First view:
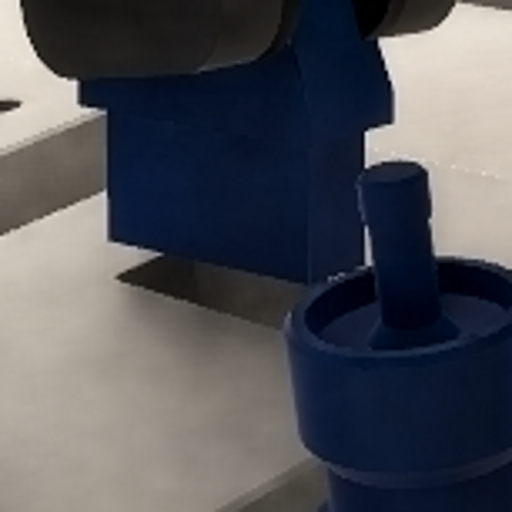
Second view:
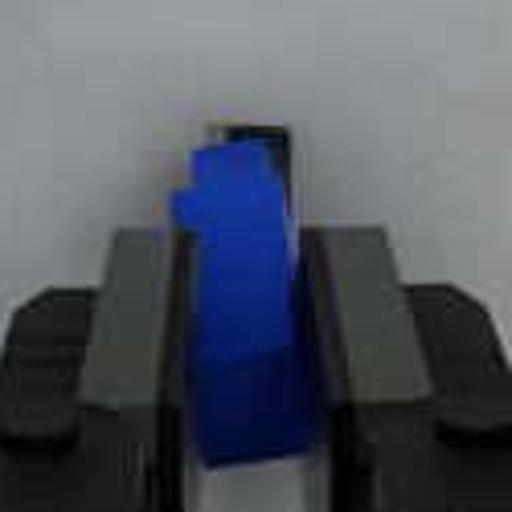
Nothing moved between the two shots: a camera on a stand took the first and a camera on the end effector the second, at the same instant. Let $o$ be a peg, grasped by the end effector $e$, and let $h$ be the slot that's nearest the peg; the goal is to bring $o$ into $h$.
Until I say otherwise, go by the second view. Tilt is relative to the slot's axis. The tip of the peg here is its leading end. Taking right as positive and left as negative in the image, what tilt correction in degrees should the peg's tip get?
9°
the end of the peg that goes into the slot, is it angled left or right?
left
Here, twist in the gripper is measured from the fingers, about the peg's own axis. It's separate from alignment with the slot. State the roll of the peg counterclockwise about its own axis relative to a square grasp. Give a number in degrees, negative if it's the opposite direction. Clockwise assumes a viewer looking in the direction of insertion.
10
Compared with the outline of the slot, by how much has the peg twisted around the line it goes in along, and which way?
Anticlockwise, 9°.
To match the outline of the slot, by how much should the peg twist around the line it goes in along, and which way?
Clockwise, 9°.
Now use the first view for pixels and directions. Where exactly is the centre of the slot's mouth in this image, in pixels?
[239, 284]
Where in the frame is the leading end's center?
[234, 252]
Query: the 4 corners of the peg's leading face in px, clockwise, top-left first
[107, 240], [166, 222], [366, 265], [309, 285]
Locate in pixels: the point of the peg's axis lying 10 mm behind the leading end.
[233, 112]
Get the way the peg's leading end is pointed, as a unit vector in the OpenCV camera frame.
[0.00, 0.99, 0.15]
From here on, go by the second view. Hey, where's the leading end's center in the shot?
[246, 234]
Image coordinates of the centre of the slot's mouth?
[249, 223]
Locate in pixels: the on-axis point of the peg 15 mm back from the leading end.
[248, 326]
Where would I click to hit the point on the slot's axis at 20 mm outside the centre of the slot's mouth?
[209, 343]
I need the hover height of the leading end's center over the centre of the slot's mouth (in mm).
2.3
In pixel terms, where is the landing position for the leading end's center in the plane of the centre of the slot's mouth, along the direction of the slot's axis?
[250, 222]
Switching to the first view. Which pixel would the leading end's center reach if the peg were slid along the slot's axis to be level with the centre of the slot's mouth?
[239, 283]
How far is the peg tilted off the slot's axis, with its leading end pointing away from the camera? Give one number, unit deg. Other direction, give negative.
-6
